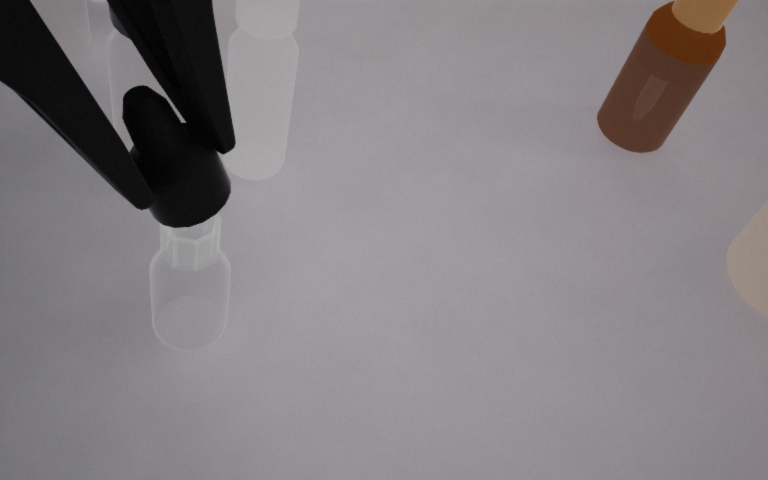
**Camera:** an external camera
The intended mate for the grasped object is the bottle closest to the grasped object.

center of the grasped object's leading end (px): [190, 195]
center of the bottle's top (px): [191, 220]
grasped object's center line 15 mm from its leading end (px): [165, 146]
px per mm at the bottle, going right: 4.4
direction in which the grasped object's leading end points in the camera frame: [0.15, 0.62, 0.77]
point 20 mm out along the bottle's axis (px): [191, 160]
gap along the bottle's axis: 11 mm
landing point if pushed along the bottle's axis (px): [190, 228]
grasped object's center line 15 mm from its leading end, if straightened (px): [191, 146]

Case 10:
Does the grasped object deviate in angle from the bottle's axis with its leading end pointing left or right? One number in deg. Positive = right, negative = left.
19

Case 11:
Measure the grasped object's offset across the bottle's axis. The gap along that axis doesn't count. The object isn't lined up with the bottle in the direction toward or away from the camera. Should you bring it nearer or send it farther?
Farther

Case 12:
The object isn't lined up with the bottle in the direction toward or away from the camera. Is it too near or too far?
Too near
